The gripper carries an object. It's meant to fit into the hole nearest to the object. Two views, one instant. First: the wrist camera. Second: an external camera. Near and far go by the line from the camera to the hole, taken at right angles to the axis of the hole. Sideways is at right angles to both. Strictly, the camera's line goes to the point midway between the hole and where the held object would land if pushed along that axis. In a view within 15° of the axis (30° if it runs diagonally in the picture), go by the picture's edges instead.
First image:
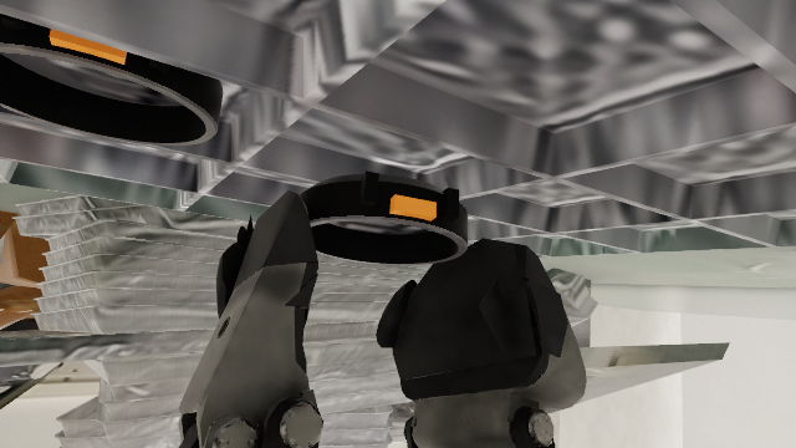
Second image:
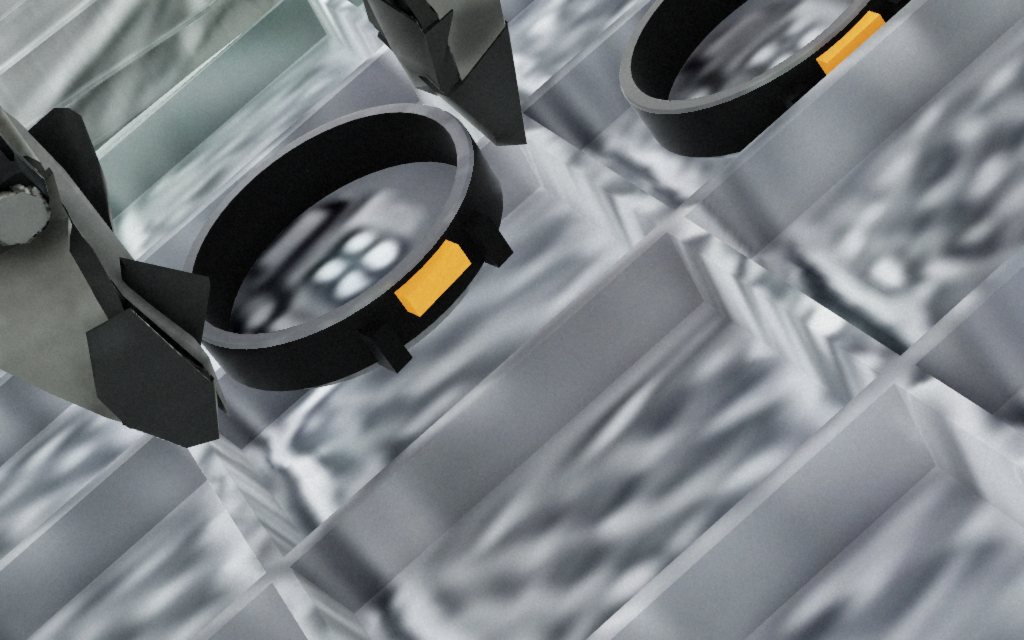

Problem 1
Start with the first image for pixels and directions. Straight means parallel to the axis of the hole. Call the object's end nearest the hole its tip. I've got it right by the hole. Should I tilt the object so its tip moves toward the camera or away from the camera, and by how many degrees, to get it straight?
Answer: Tip toward the camera, 8.1°

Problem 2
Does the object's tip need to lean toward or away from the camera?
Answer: It needs to lean toward the camera.
